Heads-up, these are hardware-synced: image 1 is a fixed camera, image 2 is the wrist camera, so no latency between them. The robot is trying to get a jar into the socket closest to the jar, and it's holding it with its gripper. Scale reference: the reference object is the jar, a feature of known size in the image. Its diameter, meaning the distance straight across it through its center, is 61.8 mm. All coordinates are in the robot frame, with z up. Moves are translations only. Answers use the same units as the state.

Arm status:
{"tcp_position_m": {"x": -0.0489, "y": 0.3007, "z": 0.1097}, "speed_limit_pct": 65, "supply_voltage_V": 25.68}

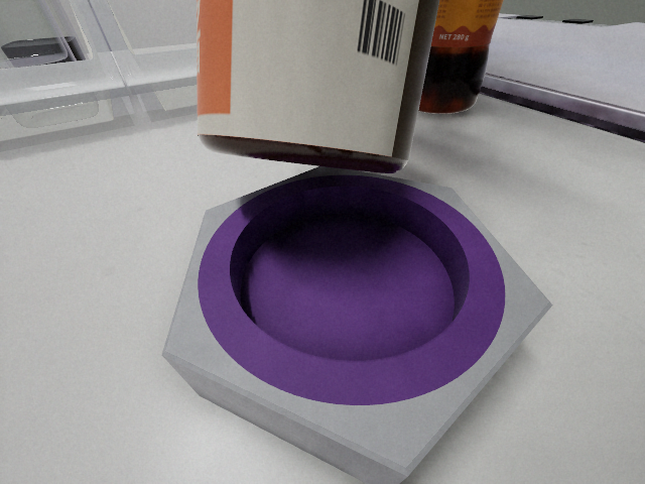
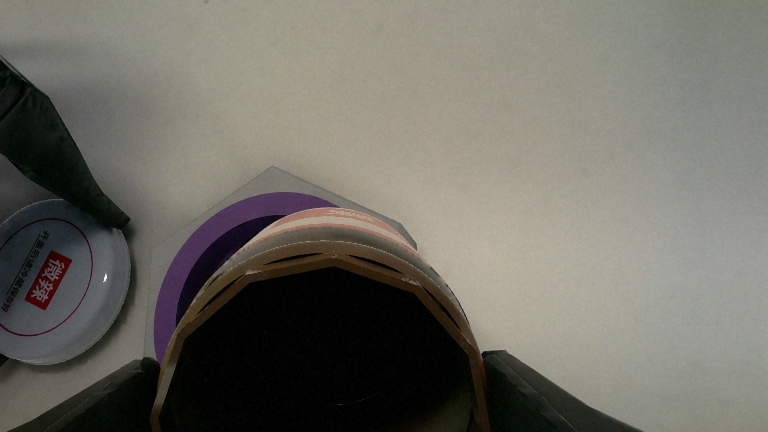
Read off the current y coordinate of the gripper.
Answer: 0.3007
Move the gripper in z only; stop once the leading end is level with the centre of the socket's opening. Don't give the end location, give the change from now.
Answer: {"x": 0.0000, "y": 0.0000, "z": -0.0147}
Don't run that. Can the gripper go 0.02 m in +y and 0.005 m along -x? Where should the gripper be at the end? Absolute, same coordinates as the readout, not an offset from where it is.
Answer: {"x": -0.0539, "y": 0.3207, "z": 0.1097}
